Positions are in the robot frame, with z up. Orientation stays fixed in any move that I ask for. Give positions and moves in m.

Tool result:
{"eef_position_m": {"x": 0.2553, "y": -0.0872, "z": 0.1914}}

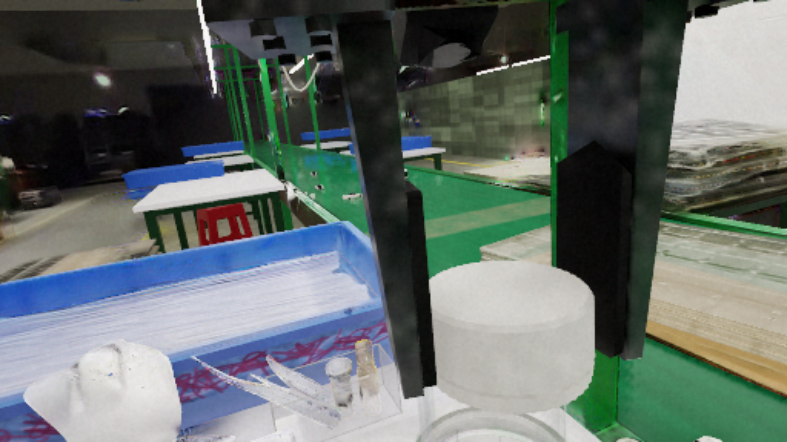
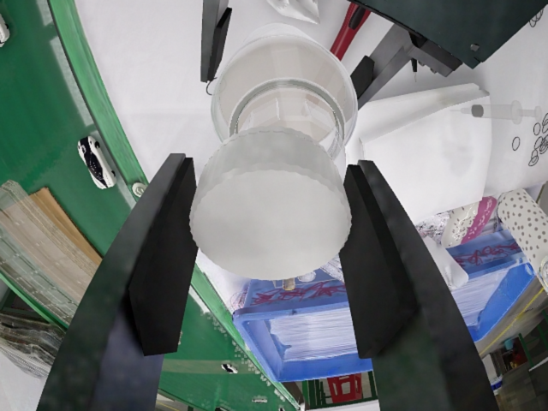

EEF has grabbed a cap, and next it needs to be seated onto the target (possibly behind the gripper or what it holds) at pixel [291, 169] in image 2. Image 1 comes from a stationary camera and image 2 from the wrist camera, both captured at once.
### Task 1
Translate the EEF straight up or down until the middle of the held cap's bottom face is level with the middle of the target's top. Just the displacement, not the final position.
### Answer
{"x": 0.0000, "y": 0.0000, "z": -0.0026}
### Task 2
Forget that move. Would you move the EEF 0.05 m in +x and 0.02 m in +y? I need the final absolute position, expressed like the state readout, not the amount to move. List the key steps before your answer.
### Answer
Now at {"x": 0.2553, "y": -0.0872, "z": 0.1914}
Move by {"x": 0.0500, "y": 0.0200, "z": 0.0000}
x: 0.2553 + 0.0500 = 0.3053
y: -0.0872 + 0.0200 = -0.0672
z: 0.1914 + 0.0000 = 0.1914
=> {"x": 0.3053, "y": -0.0672, "z": 0.1914}
